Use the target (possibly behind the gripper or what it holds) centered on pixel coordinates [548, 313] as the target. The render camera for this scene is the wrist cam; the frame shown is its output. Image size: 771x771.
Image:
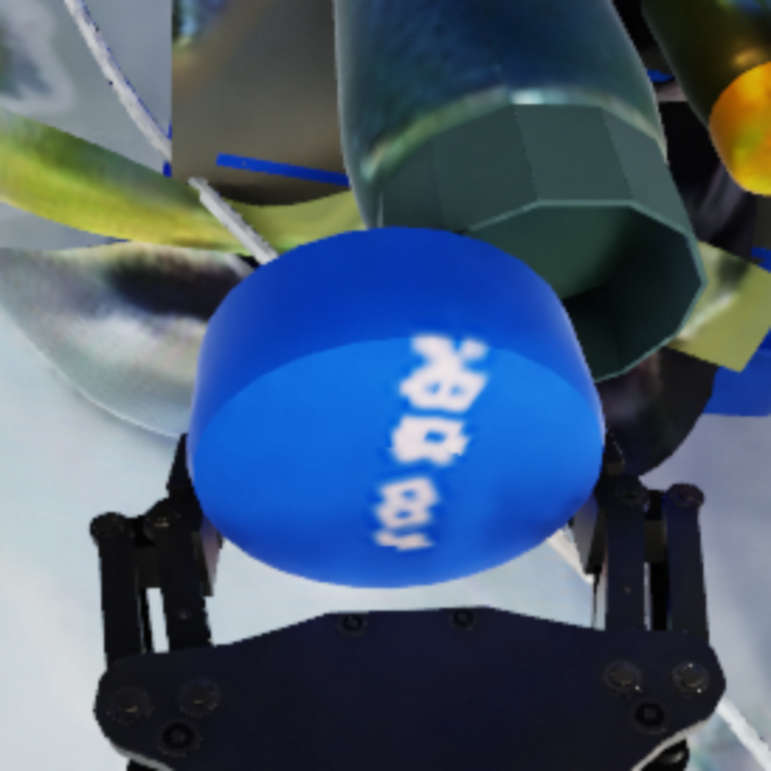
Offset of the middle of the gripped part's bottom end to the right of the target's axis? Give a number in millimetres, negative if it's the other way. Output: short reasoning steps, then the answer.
Leading end at (388, 378), target at (548, 313)
Gap along the axis ≈ 9.1 mm
Pushed straight on, it lands at (385, 340)
Its miss has a component of 165.7 px left
Scale that way ≈ 5.01 px/mm
Offset = 165.7 / 5.01 = 33.1 mm
=> -33.1

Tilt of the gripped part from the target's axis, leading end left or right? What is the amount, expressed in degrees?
left, 1 degree

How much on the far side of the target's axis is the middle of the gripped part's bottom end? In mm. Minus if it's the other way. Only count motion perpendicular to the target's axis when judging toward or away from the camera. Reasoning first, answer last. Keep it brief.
Leading end at (388, 378), target at (548, 313)
Gap along the axis ≈ 9.1 mm
Pushed straight on, it lands at (385, 340)
Its miss has a component of 0.5 px to the far side
Scale that way ≈ 2.83 px/mm
Offset = 0.5 / 2.83 = 0.2 mm
=> 0.2

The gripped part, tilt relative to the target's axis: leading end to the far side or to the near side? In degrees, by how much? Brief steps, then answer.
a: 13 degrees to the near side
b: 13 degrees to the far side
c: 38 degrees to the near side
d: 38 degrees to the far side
If it were straight, the gripped part would be seen about 58° from end-on
It's seen about 45° from end-on
Its tail end leans 58 - 45 = 13° to the near side, so its leading end points to the far side
=> b
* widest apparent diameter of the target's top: 326 px
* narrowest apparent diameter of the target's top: 189 px
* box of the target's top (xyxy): [383, 199, 706, 399]
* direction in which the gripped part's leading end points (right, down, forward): [-0.03, -0.56, 0.83]
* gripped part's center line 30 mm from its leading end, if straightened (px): (399, 520)
